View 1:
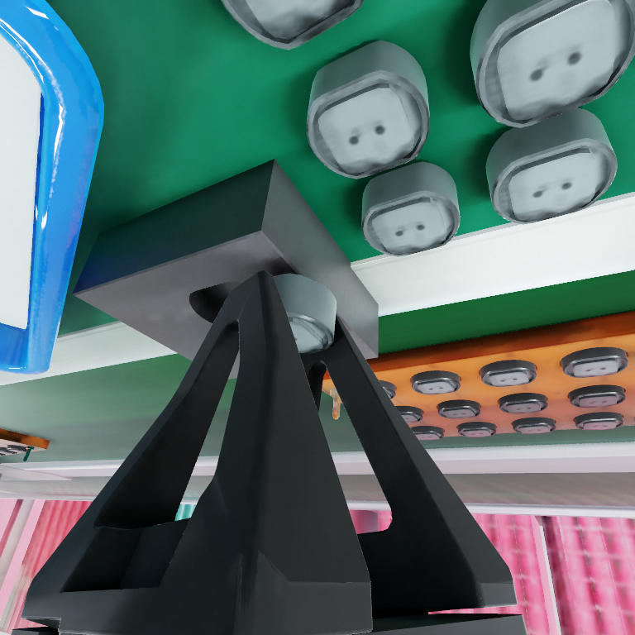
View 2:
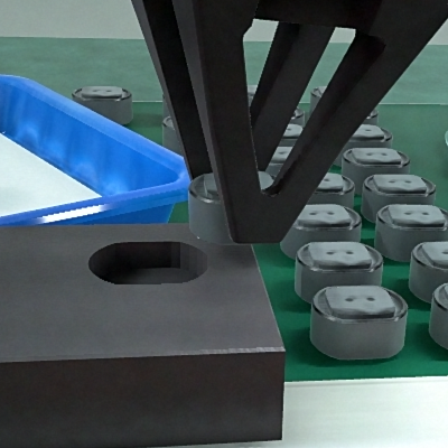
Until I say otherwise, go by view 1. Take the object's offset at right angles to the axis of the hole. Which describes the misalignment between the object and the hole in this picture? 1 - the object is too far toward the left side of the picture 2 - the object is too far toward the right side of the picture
2
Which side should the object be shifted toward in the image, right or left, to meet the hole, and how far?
Left, 15 mm
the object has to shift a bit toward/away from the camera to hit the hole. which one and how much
away, 22 mm
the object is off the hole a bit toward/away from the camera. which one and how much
toward, 22 mm
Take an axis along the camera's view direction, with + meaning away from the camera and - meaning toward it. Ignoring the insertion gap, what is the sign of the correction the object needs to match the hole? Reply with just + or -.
+
